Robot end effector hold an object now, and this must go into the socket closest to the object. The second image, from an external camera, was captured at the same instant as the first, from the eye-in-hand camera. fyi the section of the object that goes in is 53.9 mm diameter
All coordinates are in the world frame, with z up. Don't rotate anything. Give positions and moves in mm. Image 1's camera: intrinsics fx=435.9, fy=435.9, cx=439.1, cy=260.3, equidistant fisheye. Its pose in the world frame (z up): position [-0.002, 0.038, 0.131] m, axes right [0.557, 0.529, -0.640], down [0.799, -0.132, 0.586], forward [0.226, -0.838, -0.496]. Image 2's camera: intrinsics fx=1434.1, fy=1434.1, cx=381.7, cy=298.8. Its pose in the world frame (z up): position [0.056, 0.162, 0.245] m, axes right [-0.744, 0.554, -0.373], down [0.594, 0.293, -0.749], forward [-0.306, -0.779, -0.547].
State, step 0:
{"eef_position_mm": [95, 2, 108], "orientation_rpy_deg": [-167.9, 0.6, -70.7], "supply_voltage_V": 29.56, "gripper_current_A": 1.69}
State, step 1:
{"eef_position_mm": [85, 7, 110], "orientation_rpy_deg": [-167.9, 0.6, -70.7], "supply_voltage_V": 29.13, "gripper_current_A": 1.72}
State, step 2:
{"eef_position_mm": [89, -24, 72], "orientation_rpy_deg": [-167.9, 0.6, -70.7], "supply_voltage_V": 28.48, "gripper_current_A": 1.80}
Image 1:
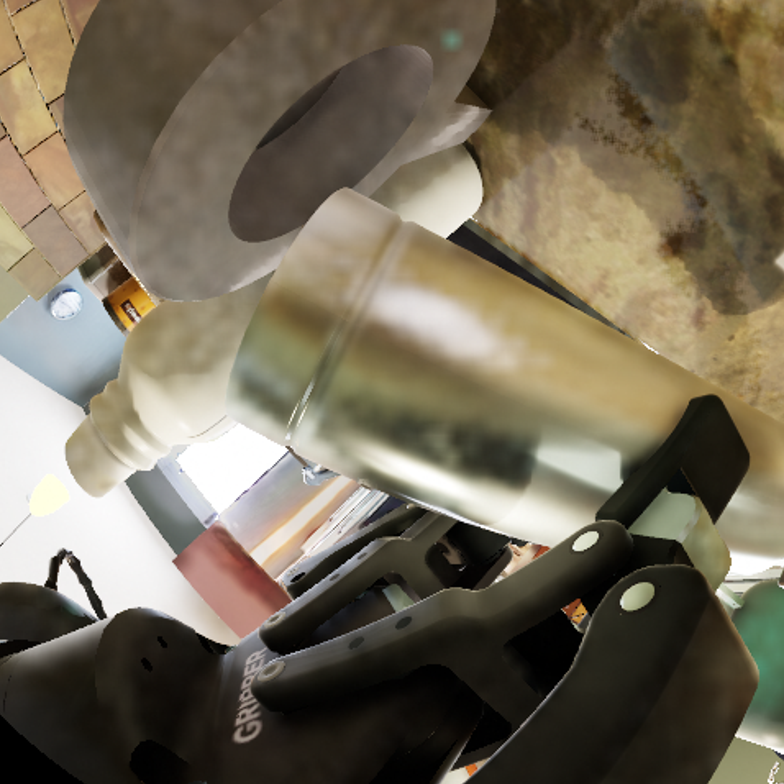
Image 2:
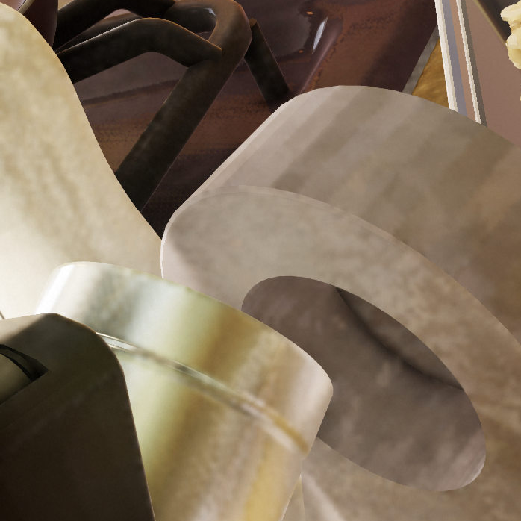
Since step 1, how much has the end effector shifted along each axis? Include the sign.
[4, -31, -38]
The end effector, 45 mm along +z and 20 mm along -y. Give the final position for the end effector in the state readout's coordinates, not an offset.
[89, -44, 117]
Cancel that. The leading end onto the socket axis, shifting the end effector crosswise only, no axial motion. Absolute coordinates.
[85, -10, 47]
